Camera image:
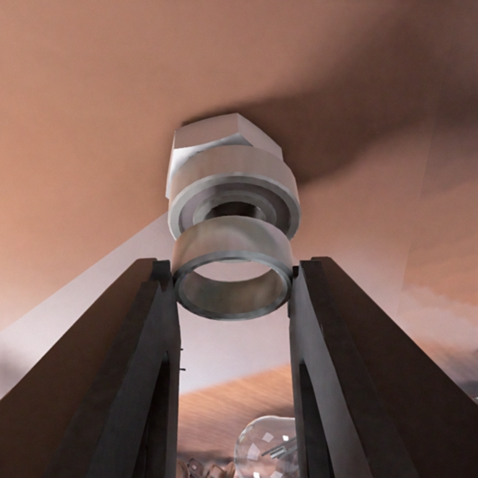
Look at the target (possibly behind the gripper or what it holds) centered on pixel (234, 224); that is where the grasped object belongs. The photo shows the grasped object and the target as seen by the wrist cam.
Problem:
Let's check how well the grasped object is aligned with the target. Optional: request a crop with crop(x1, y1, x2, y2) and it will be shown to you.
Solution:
crop(110, 100, 350, 340)
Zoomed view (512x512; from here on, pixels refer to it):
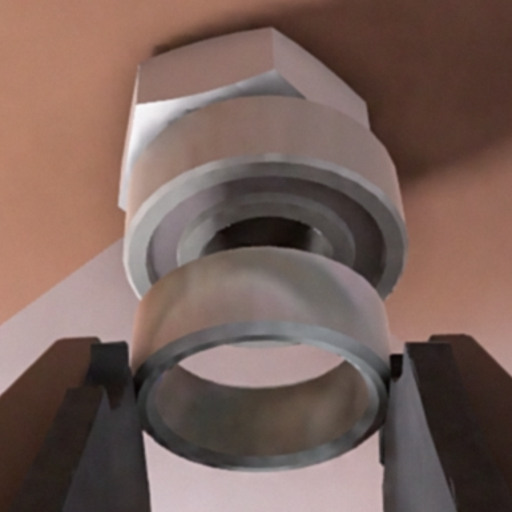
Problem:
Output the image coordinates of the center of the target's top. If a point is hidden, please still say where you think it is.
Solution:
[266, 266]
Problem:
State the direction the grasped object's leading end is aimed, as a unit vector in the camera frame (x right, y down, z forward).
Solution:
[-0.03, -0.77, 0.63]
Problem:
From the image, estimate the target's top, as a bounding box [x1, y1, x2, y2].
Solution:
[124, 158, 409, 352]
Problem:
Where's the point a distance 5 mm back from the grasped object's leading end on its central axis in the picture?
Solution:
[262, 384]
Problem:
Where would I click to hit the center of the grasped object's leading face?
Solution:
[260, 325]
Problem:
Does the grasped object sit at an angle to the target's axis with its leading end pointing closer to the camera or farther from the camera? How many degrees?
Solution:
Closer, 1 deg
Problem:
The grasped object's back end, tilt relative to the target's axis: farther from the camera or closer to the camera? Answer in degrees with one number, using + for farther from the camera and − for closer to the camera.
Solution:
1
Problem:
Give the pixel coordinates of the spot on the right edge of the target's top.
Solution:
[409, 263]
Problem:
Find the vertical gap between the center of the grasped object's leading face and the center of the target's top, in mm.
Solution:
6.8 mm
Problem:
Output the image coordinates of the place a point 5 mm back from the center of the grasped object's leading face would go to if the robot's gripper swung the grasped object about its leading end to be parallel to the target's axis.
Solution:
[261, 383]
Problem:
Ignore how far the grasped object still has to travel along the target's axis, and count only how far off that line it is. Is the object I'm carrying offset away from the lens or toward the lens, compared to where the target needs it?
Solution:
It's offset toward the lens.
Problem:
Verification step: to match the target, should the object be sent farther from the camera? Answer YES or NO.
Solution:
YES
